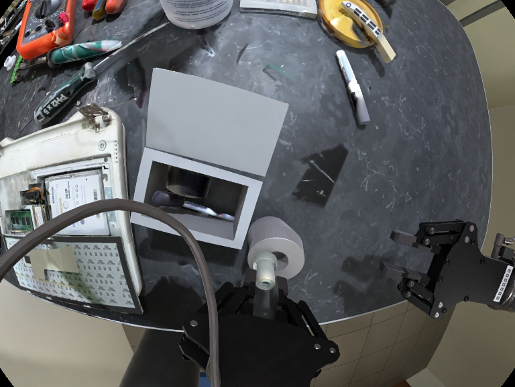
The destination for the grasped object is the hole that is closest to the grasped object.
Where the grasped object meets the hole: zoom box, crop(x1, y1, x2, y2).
crop(210, 220, 310, 320)
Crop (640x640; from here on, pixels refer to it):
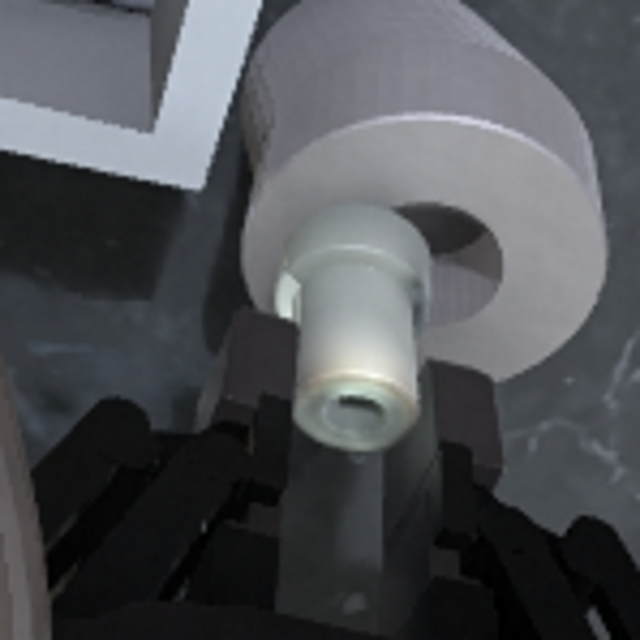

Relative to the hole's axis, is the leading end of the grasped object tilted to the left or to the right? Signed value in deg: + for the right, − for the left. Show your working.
Leading end at [356, 261]
20 mm back along its center line: [345, 365]
If it were straight, that would be at [347, 363]
The difference has a component of 2.1 px to the left
At about 8.22 px/mm, that's 2.1 / 8.22 = 0.3 mm
Its tail end leans asin(0.3 / 20) = 1° that way, so its leading end points to the right
=> +1

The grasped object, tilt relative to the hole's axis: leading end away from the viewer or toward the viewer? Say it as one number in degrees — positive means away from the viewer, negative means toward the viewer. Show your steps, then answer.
If it were straight, the grasped object would be seen about 40° from end-on
It's seen about 41° from end-on
Its tail end leans 41 - 40 = 1° away from the viewer, so its leading end points toward the viewer
=> -1

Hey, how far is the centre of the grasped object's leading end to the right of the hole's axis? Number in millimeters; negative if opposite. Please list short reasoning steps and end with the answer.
Leading end at [356, 261], hole at [424, 267]
Gap along the axis ≈ 0.3 mm
Pushed straight in, it lands at [356, 260]
Its miss has a component of 67.7 px to the left
Scale that way ≈ 7.48 px/mm
Offset = 67.7 / 7.48 = 9.1 mm
=> -9.1

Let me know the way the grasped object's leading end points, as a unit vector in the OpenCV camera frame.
[0.10, -0.38, 0.92]

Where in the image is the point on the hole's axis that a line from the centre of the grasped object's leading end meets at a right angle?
[423, 269]
